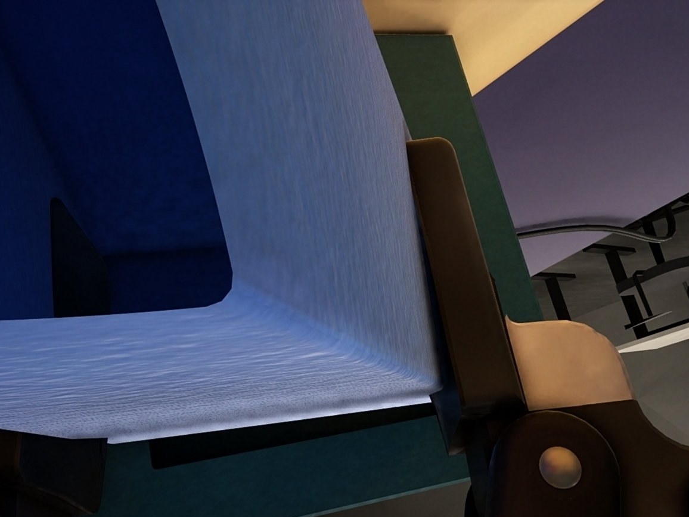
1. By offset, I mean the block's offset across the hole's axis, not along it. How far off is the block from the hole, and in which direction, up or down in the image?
0.7 mm up

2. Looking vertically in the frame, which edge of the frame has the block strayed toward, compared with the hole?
The top edge

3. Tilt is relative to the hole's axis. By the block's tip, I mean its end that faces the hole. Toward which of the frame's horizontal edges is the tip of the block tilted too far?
Toward the top edge

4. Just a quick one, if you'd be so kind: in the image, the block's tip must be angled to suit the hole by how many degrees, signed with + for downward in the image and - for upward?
+7°

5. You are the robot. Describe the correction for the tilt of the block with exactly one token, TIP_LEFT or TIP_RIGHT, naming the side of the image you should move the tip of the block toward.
TIP_LEFT

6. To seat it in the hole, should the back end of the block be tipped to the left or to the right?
right

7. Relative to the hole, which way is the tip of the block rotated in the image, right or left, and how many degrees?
Right, 4 degrees

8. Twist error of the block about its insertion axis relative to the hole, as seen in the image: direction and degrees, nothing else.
clockwise 3°

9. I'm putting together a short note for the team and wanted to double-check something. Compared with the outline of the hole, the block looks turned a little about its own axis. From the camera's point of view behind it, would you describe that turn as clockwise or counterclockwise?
Clockwise

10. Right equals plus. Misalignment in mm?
-7.9 mm
